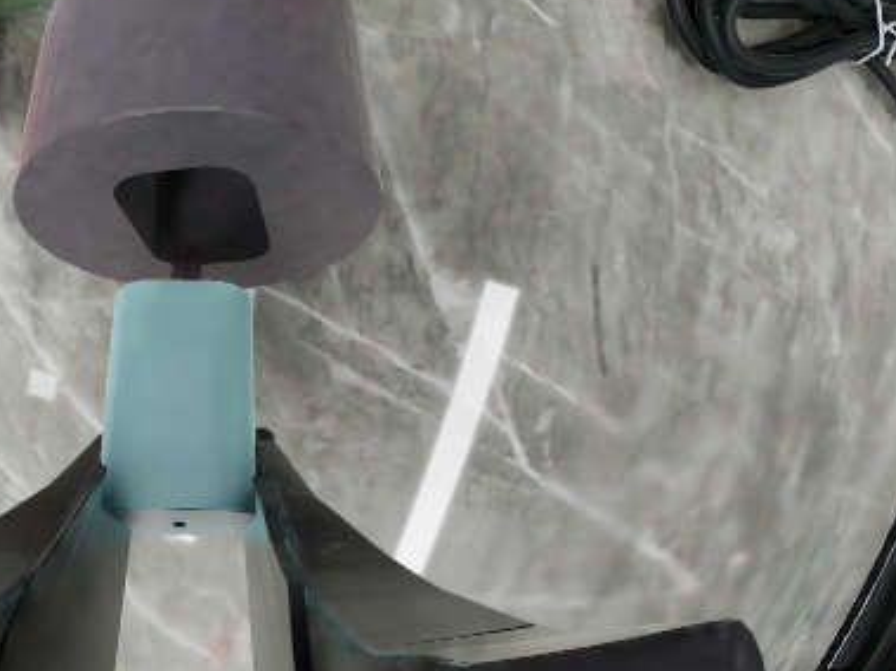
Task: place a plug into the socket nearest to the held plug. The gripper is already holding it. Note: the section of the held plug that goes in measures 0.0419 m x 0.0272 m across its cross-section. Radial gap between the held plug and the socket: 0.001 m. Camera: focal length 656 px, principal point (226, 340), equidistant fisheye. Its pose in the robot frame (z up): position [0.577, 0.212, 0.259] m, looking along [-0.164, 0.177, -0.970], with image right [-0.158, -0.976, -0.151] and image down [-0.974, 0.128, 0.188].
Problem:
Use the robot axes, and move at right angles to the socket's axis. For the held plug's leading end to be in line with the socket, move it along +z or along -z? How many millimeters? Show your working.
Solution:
Move right ≈ 2.0 mm, along [-0.18, -0.96, -0.20]
Move farther from the camera ≈ -5.7 mm, along [-0.45, 0.26, -0.85]
z: 2.0 × -0.2 + -5.7 × -0.85 = 4.4 mm
So: +z, 4.4 mm
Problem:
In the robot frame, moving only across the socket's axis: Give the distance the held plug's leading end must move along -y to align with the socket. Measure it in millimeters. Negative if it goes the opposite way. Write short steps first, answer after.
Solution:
Move right ≈ 2.0 mm, along [-0.18, -0.96, -0.20]
Move farther from the camera ≈ -5.7 mm, along [-0.45, 0.26, -0.85]
y: 2.0 × -0.96 + -5.7 × 0.26 = -3.4 mm
So: 3.4
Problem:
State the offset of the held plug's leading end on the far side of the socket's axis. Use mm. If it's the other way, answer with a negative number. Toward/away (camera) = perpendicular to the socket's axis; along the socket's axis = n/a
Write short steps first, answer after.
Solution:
Leading end at (187, 259), socket at (197, 222)
Gap along the axis ≈ 6.5 mm
Pushed straight in, it lands at (188, 234)
Its miss has a component of 11.8 px farther from the camera
Scale that way ≈ 2.06 px/mm
Offset = 11.8 / 2.06 = 5.7 mm
So: 5.7
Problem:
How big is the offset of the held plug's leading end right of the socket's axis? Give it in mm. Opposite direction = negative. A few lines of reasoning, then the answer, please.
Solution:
Leading end at (187, 259), socket at (197, 222)
Gap along the axis ≈ 6.5 mm
Pushed straight in, it lands at (188, 234)
Its miss has a component of 8.8 px left
Scale that way ≈ 4.45 px/mm
Offset = 8.8 / 4.45 = 2.0 mm
So: -2.0
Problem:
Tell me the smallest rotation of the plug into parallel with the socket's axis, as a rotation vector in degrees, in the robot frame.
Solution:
[-1, -5, 0]
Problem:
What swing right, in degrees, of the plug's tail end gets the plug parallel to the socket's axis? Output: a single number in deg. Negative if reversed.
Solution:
1
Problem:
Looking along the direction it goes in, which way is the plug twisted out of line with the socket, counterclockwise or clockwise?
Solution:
It's twisted 13° clockwise out of line.
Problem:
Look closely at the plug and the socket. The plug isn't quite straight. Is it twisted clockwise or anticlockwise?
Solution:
clockwise
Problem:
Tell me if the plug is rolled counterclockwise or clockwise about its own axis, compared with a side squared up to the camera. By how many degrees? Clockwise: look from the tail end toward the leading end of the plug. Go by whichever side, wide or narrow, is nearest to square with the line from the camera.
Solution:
counterclockwise, 2 deg
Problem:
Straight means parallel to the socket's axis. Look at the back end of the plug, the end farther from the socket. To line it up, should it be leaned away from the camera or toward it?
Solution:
Away
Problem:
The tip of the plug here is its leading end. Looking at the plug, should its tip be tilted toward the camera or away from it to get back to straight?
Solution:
toward
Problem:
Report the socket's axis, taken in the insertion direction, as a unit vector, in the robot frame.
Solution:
[0.88, -0.07, -0.48]
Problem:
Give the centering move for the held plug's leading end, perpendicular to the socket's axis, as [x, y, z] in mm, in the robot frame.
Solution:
[2.2, -3.4, 4.5]
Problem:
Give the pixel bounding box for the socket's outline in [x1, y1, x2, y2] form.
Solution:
[113, 166, 270, 264]
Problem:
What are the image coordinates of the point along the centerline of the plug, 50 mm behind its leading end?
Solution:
(179, 482)
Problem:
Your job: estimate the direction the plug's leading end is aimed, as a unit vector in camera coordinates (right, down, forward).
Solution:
[0.01, -0.92, 0.39]
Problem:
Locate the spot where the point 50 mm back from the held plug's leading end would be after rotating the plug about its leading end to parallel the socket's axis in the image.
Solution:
(183, 485)
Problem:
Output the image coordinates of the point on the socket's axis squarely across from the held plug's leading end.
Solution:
(197, 248)
